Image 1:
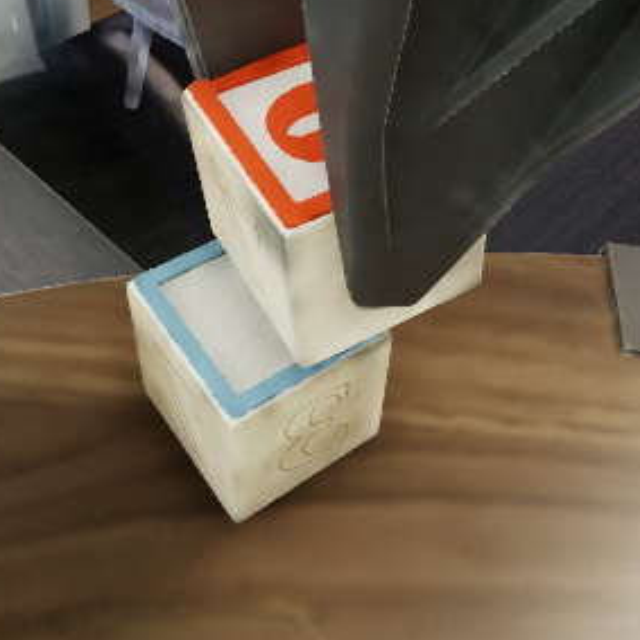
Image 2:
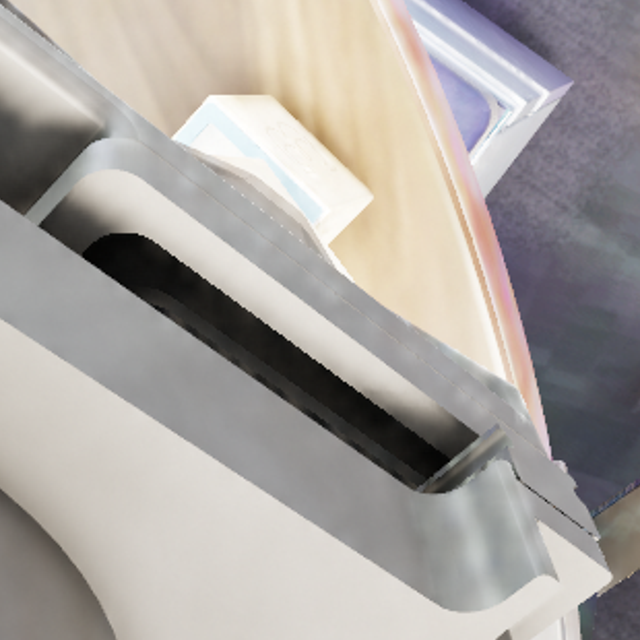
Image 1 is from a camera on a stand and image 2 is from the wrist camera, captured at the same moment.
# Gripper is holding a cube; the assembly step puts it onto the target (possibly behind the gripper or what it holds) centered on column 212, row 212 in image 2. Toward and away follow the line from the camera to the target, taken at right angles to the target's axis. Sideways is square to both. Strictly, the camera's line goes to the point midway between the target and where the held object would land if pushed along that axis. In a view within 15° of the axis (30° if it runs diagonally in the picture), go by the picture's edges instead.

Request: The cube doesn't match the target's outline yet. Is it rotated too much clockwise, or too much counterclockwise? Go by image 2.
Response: It's rotated too much clockwise.

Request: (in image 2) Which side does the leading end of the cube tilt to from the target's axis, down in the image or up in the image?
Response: down

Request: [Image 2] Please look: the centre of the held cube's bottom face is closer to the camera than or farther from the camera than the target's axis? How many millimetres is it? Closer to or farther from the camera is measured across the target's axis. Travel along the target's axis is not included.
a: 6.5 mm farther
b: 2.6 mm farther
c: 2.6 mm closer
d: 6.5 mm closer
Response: c

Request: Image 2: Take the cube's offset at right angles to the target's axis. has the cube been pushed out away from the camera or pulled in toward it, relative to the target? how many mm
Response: pulled in toward the camera, 2.6 mm
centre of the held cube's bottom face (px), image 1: (344, 257)
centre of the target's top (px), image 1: (260, 303)
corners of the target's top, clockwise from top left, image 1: (125, 276), (283, 207), (394, 329), (231, 419)
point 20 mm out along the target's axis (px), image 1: (266, 210)
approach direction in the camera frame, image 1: [-0.15, 0.65, 0.74]
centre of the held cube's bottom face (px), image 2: (251, 281)
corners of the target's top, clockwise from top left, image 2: (209, 94), (324, 212), (215, 326), (108, 212)
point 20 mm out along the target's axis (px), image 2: (162, 232)
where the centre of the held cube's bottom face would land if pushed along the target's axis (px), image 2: (259, 276)
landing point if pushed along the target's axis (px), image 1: (341, 275)
